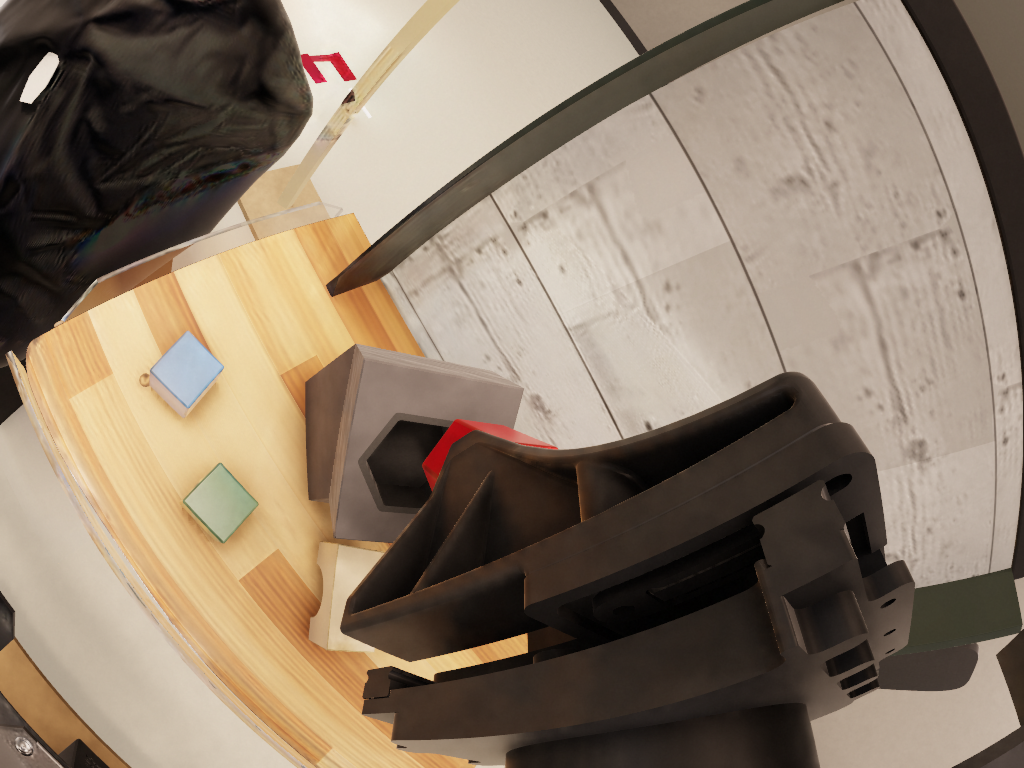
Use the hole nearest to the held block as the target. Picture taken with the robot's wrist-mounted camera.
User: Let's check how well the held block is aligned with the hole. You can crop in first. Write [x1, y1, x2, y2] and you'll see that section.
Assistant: [350, 320, 620, 590]
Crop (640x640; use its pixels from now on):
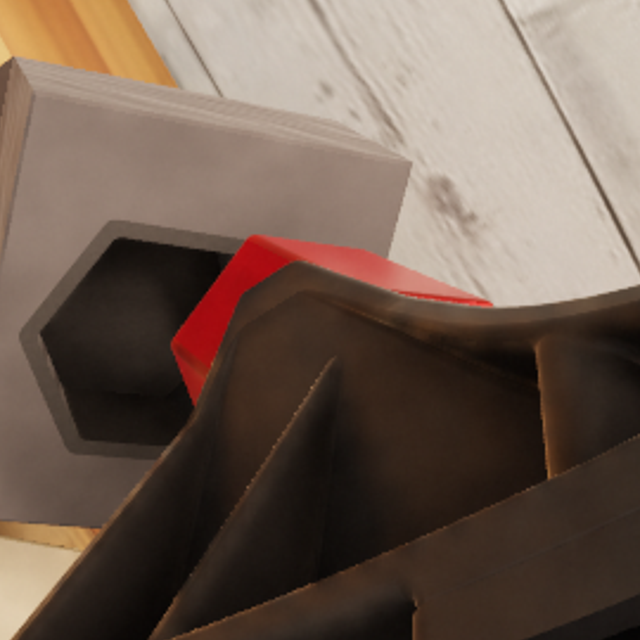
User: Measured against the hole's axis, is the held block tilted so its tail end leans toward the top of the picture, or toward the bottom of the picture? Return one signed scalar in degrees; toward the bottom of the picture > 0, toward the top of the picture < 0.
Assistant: -5.8
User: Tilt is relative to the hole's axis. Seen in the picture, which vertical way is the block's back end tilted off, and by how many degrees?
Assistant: Up, 5.8°
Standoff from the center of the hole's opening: 25 mm
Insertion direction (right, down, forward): [-0.40, -0.22, 0.89]
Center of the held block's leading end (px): [288, 349]
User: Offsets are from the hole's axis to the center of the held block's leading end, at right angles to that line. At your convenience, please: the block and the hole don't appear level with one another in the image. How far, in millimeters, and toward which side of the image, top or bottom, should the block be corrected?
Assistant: Toward the bottom, 7 mm
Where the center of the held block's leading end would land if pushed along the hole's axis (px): [245, 298]
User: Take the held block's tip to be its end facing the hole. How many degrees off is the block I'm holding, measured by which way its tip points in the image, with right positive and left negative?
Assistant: -4.7°
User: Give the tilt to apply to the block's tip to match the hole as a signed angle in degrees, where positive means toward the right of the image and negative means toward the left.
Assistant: +4.7°
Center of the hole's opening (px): [157, 348]
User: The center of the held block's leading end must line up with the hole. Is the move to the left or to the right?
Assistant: Left
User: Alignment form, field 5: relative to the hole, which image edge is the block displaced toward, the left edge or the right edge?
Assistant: Right edge
